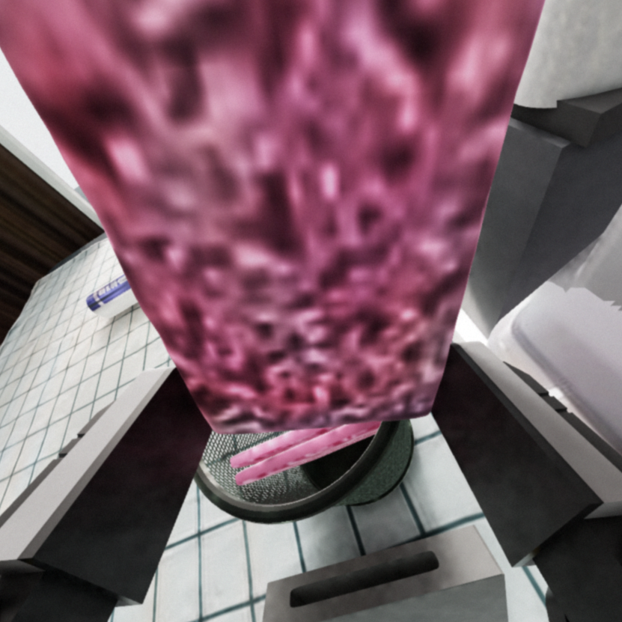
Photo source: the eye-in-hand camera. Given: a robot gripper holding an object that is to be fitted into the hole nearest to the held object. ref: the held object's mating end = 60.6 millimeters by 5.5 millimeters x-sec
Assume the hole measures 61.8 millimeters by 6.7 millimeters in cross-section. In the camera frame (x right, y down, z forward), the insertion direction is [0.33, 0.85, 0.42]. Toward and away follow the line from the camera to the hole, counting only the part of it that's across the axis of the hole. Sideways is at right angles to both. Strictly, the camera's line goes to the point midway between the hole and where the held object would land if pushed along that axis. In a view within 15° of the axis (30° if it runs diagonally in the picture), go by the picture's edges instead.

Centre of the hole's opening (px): (361, 579)
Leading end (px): (324, 423)
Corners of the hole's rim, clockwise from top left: (290, 588), (433, 549), (440, 568), (289, 609)
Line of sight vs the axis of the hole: 27.0 degrees
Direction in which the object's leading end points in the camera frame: [0.07, 0.80, 0.60]
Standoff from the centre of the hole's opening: 74.6 mm
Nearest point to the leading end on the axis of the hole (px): (284, 443)
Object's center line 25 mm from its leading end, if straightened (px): (287, 343)
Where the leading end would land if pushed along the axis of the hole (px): (387, 562)

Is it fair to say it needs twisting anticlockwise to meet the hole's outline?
Yes

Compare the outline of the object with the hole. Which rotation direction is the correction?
Counterclockwise

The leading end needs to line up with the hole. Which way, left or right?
Left

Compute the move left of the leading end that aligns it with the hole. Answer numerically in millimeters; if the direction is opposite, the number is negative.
+12.1

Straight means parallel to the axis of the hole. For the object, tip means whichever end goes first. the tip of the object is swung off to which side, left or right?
left

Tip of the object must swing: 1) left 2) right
2

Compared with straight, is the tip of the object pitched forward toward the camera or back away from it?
The tip is pitched back away from the camera.

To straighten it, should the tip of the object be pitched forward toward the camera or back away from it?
The tip should be pitched forward toward the camera.
